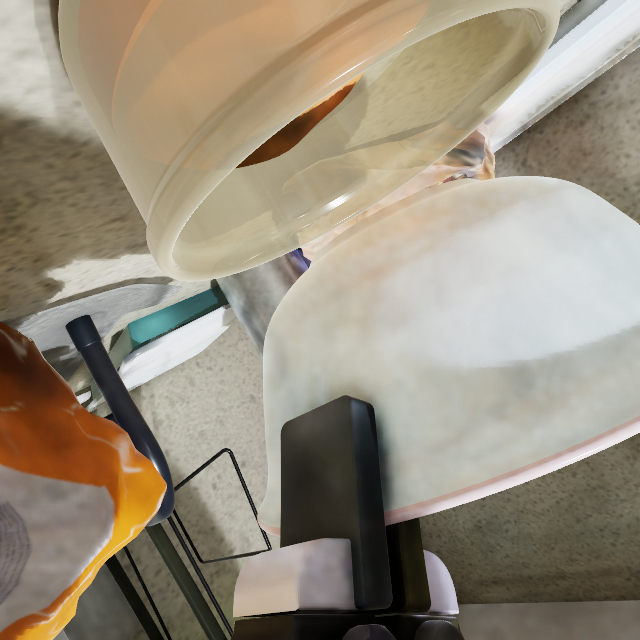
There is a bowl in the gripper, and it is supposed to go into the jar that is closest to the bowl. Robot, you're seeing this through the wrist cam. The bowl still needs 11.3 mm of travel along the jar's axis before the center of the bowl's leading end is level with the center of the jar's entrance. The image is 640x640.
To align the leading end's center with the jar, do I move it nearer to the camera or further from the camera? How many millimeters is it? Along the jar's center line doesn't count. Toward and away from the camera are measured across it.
43 mm nearer
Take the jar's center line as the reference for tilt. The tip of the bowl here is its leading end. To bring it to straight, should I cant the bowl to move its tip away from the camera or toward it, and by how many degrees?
Tip toward the camera, 6°
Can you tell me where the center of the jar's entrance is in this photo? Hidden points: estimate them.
[355, 173]
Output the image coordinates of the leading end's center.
[393, 229]
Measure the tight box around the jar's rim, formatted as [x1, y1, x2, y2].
[172, 10, 545, 277]
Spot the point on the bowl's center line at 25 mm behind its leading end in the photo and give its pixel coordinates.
[426, 299]
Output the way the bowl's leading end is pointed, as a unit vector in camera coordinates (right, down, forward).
[-0.41, -0.91, 0.11]
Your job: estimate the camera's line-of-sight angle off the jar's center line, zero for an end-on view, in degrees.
76
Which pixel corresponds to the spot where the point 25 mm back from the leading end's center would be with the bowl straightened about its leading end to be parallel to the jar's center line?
[433, 295]
